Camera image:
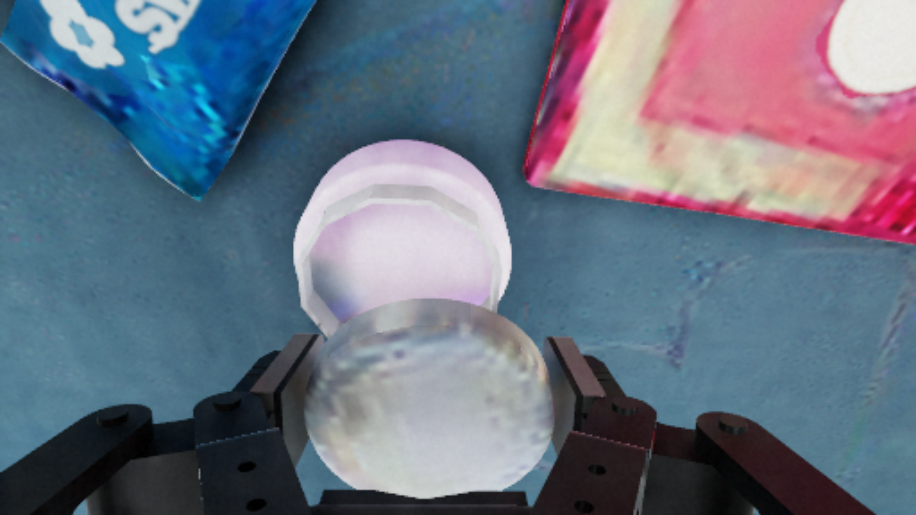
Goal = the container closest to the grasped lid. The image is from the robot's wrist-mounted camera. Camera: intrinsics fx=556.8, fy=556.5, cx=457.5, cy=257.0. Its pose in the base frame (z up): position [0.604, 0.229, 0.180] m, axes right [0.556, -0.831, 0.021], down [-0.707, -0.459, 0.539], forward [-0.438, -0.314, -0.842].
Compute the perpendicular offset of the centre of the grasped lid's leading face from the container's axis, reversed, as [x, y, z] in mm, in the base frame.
[11.3, 17.4, 0.0]

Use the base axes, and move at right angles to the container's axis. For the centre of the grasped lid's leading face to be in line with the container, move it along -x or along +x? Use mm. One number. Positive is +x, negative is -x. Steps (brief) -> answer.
Move right ≈ -9.8 mm, along [0.48, -0.88, 0.00]
Move to the far side ≈ -18.2 mm, along [-0.88, -0.48, 0.00]
x: -9.8 × 0.48 + -18.2 × -0.88 = 11.3 mm
Answer: +11.3

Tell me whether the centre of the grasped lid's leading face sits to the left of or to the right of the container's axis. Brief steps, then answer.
Leading end at (431, 396), container at (399, 288)
Gap along the axis ≈ 20.0 mm
Pushed straight on, it lands at (432, 342)
Its miss has a component of 36.2 px right
Scale that way ≈ 3.68 px/mm
Offset = 36.2 / 3.68 = 9.8 mm
Answer: Right

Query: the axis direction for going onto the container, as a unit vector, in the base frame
[0.00, 0.00, -1.00]

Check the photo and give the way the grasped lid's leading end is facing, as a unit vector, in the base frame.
[-0.03, -0.03, -1.00]

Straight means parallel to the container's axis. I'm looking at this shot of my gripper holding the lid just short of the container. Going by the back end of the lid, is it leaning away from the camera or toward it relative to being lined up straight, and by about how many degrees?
Toward the camera, 3°

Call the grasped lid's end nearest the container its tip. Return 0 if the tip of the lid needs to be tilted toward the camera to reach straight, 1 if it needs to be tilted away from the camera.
0

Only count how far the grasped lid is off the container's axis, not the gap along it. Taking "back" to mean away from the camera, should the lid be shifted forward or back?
forward

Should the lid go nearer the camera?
Yes

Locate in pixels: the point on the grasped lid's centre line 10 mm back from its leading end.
(430, 426)

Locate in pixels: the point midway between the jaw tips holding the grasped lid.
(433, 370)

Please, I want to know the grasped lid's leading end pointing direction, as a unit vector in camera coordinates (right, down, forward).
[-0.02, -0.50, 0.87]

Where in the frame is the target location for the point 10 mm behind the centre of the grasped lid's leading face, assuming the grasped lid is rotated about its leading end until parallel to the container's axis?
(430, 427)
